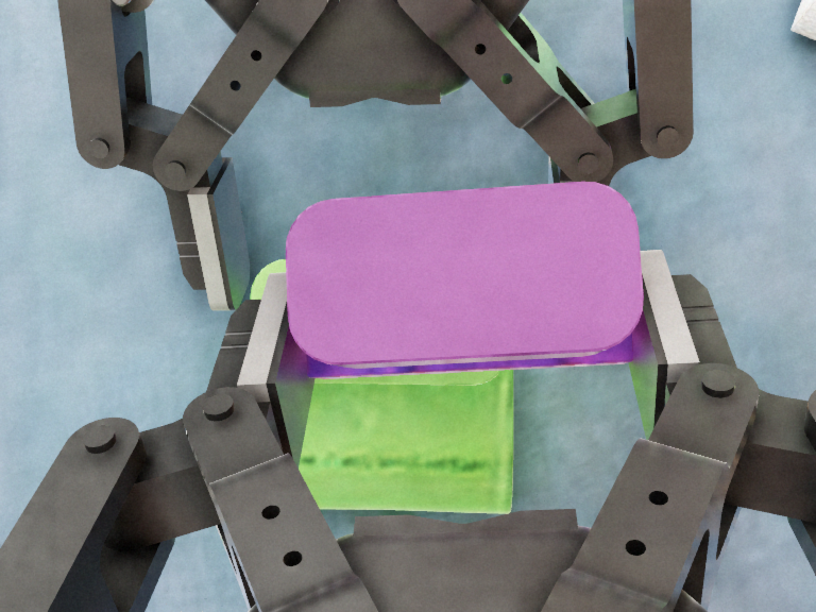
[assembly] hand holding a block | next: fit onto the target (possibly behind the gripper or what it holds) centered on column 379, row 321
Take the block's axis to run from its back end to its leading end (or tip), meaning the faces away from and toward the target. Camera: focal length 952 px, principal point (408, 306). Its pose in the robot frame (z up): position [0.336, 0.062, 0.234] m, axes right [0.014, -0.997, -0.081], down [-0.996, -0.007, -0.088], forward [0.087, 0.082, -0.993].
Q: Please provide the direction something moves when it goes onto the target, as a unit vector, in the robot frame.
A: [0.00, 0.00, -1.00]
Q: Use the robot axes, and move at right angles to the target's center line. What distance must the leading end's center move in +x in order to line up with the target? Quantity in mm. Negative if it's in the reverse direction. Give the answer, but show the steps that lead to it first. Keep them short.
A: Move right ≈ -20.6 mm, along [0.01, -1.00, 0.00]
Move down in the image ≈ 3.9 mm, along [-1.00, -0.01, 0.00]
x: -20.6 × 0.01 + 3.9 × -1.0 = -4.1 mm
=> -4.1
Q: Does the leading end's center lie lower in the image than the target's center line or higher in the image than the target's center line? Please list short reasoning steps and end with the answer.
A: Leading end at (467, 297), target at (379, 321)
Gap along the axis ≈ 14.4 mm
Pushed straight on, it lands at (468, 303)
Its miss has a component of 16.7 px up in the image
Scale that way ≈ 4.32 px/mm
Offset = 16.7 / 4.32 = 3.9 mm
=> higher
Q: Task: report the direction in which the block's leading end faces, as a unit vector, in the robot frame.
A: [0.00, -0.01, -1.00]
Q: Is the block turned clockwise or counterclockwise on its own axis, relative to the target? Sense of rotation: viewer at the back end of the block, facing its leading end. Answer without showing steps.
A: counterclockwise
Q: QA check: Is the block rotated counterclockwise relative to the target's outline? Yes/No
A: Yes
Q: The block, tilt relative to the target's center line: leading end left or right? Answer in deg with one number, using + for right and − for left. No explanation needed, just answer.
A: +1
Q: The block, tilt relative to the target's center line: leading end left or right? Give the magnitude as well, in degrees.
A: 1° right
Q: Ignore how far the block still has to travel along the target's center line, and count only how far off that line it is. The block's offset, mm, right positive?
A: 20.6 mm
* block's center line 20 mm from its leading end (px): (463, 287)
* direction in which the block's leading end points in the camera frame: [0.09, 0.09, 0.99]
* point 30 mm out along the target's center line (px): (362, 310)
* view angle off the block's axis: 6°
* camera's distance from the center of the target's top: 22.0 cm
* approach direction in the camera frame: [0.08, 0.09, 0.99]
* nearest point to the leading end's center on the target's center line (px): (371, 316)
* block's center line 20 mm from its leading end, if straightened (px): (465, 287)
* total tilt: 1°
